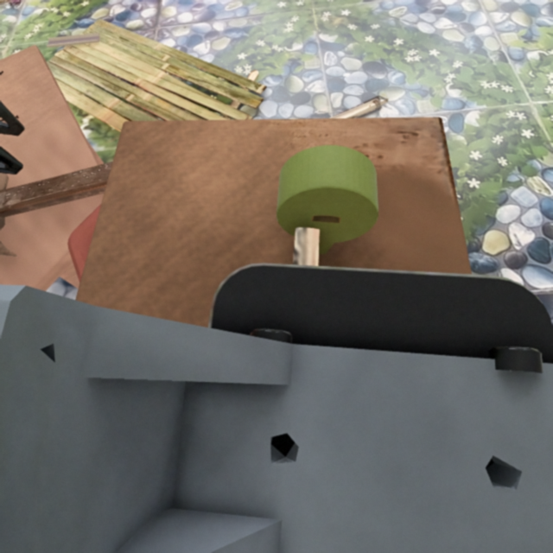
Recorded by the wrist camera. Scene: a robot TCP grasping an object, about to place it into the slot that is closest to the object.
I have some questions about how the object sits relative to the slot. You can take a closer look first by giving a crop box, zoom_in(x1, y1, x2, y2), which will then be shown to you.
zoom_in(270, 180, 370, 280)
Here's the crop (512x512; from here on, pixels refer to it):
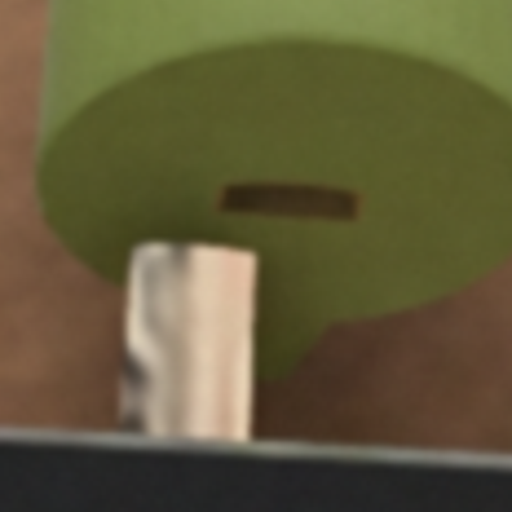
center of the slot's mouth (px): (290, 200)
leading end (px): (193, 257)
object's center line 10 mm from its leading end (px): (188, 344)
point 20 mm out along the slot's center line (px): (287, 379)
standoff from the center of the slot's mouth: 2.3 mm
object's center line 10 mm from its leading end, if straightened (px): (189, 343)
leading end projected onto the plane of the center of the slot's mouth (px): (193, 238)

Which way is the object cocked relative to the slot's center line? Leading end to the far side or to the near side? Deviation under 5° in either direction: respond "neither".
neither

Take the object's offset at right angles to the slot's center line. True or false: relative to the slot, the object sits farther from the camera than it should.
True

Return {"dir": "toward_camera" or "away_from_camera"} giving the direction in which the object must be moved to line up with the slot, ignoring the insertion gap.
{"dir": "toward_camera"}
